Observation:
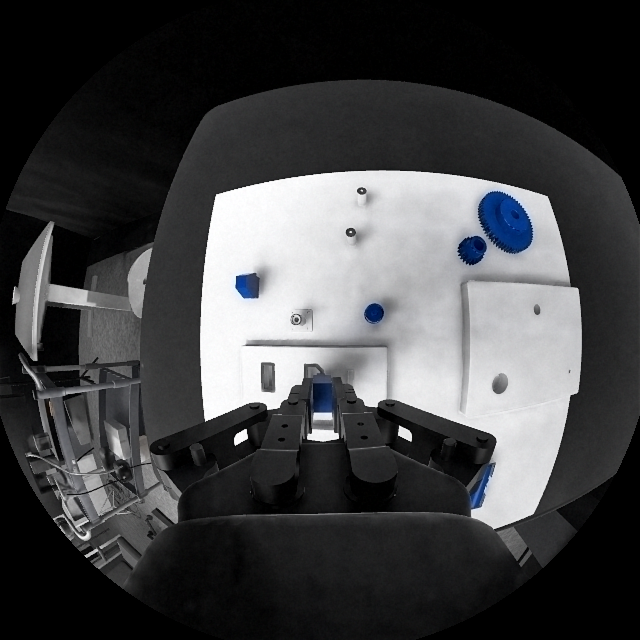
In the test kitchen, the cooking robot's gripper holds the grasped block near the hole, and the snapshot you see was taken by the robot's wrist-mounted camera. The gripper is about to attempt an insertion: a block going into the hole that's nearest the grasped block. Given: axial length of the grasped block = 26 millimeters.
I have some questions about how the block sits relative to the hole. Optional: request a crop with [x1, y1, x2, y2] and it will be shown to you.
[250, 330, 350, 430]
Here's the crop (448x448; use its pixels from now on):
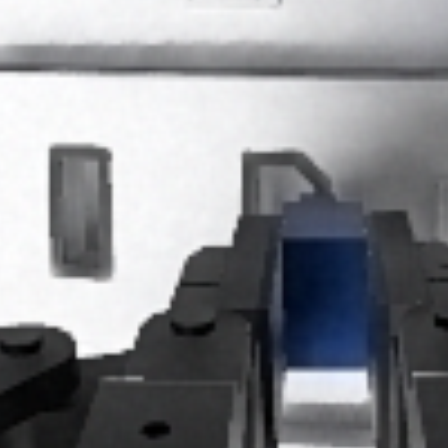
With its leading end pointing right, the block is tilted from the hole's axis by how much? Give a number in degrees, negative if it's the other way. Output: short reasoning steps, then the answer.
Leading end at [323, 240]
20 mm back along its center line: [324, 289]
If it were straight, that would be at [300, 268]
The difference has a component of 22.7 px right
At about 6.79 px/mm, that's 22.7 / 6.79 = 3.3 mm
Its rear end leans asin(3.3 / 20) = 9° that way, so its leading end points left
=> -9
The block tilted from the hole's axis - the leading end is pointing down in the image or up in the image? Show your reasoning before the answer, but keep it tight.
Leading end at [323, 240]
20 mm back along its center line: [324, 289]
If it were straight, that would be at [300, 268]
The difference has a component of 20.6 px down in the image
At about 6.57 px/mm, that's 20.6 / 6.57 = 3.1 mm
Its rear end leans asin(3.1 / 20) = 9° that way, so its leading end points up in the image
=> Up
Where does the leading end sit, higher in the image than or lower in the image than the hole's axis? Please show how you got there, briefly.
Leading end at [323, 240], hole at [285, 221]
Gap along the axis ≈ 2.8 mm
Pushed straight in, it lands at [326, 237]
Its miss has a component of 14.5 px down in the image
Scale that way ≈ 5.81 px/mm
Offset = 14.5 / 5.81 = 2.5 mm
=> Lower
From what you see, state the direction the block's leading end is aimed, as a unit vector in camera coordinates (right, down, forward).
[0.00, -0.09, 1.00]
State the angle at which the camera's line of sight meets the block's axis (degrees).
21°
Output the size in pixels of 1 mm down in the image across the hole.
5.8
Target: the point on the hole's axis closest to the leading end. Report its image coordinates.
[282, 224]
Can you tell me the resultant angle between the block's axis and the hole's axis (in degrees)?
13°
